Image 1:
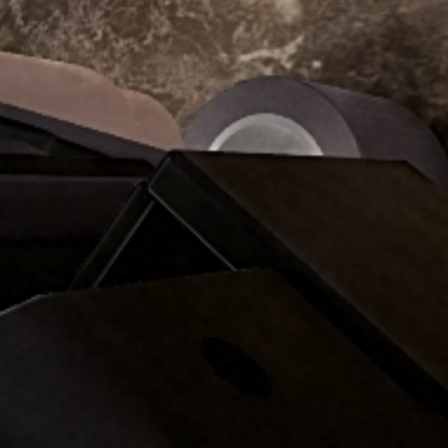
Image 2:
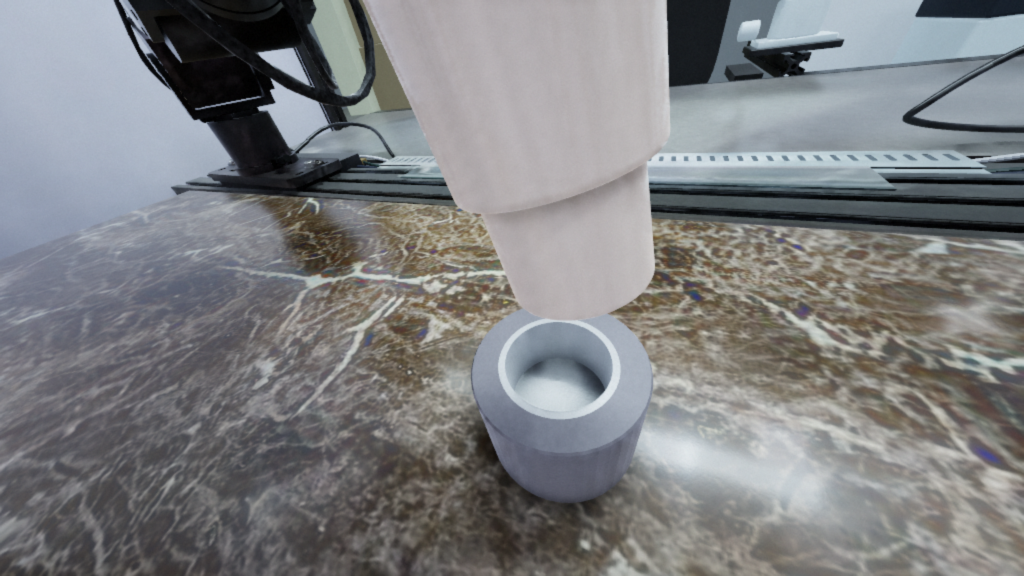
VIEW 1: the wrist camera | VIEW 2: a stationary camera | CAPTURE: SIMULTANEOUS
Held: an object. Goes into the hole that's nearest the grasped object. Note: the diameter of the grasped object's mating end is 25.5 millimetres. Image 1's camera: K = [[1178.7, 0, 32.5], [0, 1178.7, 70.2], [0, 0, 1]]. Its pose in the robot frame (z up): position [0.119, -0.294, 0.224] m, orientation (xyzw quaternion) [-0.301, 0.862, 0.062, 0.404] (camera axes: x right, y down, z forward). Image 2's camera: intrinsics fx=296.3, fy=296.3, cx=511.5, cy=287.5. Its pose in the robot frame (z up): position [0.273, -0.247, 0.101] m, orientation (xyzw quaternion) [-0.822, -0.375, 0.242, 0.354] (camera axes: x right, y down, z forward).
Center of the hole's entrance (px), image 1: (260, 195)
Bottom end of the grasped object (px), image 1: (125, 159)
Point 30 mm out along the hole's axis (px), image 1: (159, 185)
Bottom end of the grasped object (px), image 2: (580, 278)
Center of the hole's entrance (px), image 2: (557, 360)
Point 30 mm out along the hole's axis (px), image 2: (551, 273)
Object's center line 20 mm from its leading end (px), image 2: (553, 170)
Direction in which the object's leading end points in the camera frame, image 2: [0.32, 0.80, 0.51]
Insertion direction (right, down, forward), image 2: [0.13, 0.76, 0.63]
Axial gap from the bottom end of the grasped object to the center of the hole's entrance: 33 mm
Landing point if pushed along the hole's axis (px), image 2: (578, 377)
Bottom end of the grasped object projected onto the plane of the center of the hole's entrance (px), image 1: (236, 173)
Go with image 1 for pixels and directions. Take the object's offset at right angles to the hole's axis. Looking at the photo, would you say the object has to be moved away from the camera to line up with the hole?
No
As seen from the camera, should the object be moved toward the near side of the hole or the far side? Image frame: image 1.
near
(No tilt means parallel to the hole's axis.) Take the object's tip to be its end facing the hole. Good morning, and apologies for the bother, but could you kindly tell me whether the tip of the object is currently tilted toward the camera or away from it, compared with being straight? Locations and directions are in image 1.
Away
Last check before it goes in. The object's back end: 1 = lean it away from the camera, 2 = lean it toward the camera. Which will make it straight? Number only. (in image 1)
1
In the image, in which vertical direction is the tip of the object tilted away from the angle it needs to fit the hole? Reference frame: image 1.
Up
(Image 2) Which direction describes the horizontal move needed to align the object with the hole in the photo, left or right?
Left
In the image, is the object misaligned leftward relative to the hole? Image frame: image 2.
No
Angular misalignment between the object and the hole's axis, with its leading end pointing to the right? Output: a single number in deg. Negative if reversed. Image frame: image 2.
12
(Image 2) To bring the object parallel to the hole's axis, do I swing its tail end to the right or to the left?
Right
